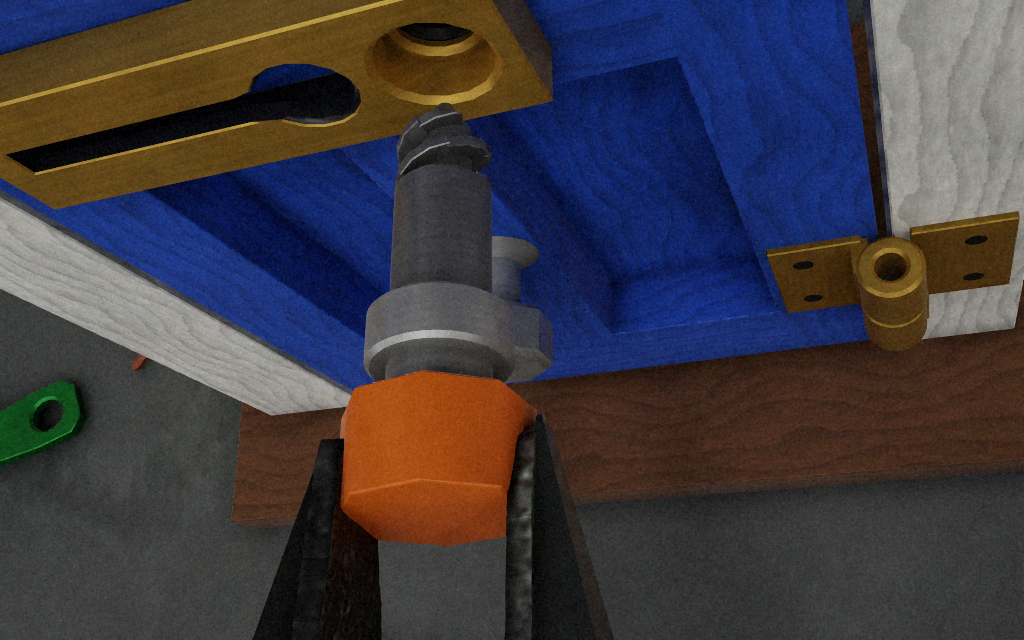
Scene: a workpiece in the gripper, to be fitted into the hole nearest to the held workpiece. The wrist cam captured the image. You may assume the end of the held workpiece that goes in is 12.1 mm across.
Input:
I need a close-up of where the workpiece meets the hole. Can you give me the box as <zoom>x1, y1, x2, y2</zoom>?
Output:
<zoom>110, 0, 700, 590</zoom>
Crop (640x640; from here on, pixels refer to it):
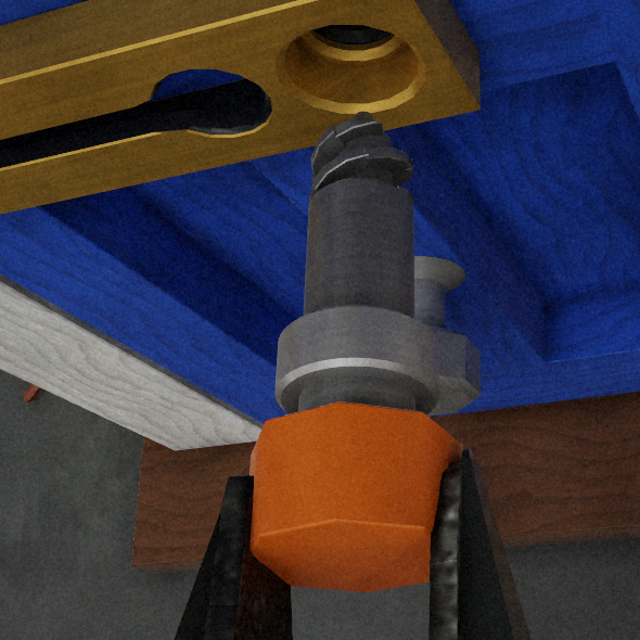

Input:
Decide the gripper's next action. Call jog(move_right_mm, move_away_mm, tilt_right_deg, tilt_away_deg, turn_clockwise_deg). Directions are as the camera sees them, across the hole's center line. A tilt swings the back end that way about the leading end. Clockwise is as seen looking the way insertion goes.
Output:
jog(-1.7, 9.5, 0, 7, 0)
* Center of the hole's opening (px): [351, 69]
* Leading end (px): [363, 115]
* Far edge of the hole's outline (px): [350, 108]
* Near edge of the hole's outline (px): [351, 26]
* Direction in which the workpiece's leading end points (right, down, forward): [-0.01, -0.87, 0.48]

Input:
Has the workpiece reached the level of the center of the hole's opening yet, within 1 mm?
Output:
No
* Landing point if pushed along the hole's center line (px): [365, 24]
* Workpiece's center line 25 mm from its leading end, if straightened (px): [359, 307]
